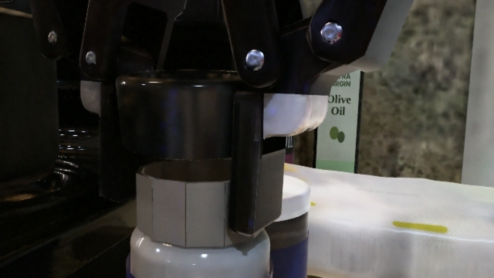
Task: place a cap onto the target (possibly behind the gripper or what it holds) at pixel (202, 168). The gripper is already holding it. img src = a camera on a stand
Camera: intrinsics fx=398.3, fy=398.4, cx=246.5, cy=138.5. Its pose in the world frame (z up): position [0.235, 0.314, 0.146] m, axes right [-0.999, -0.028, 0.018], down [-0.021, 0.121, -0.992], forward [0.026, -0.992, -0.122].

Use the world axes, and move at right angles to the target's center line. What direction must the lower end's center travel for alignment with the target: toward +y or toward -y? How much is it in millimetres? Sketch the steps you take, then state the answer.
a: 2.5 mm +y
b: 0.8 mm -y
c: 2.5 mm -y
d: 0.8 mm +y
Move to the right ≈ 1.6 mm, along [-0.99, -0.14, 0.00]
Move away from the viewer ≈ -2.8 mm, along [0.14, -0.99, 0.00]
y: 1.6 × -0.14 + -2.8 × -0.99 = 2.5 mm
Final answer: a
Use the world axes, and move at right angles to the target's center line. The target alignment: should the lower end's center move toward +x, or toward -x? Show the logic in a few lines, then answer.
Move to the right ≈ 1.6 mm, along [-0.99, -0.14, 0.00]
Move away from the viewer ≈ -2.8 mm, along [0.14, -0.99, 0.00]
x: 1.6 × -0.99 + -2.8 × 0.14 = -2.0 mm
Final answer: -x
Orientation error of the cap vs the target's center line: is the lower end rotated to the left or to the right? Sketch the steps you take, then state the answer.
Lower end at (197, 142)
20 mm back along its center line: (194, 77)
If it were straight, that would be at (197, 77)
The difference has a component of 3.1 px to the left
At about 3.32 px/mm, that's 3.1 / 3.32 = 0.9 mm
Its top leans asin(0.9 / 20) = 3° that way, so its lower end points to the right
Final answer: right
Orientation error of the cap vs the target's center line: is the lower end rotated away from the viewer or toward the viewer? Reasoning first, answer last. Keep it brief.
If it were straight, the cap would be seen about 82° from end-on
It's seen about 77° from end-on
Its top leans 82 - 77 = 5° toward the viewer, so its lower end points away from the viewer
Final answer: away
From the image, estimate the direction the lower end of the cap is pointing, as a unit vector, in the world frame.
[-0.03, -0.10, -0.99]
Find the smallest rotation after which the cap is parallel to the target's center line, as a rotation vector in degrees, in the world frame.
[6, -2, 0]
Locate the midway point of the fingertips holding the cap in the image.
(188, 214)
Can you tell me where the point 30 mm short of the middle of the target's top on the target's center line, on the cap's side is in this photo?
(202, 69)
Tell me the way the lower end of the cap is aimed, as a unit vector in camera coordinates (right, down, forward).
[0.02, 0.97, 0.22]
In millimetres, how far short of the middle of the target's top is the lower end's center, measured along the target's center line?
7.7 mm
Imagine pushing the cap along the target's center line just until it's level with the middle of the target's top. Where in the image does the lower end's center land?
(197, 166)
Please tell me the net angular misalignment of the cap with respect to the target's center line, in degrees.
6
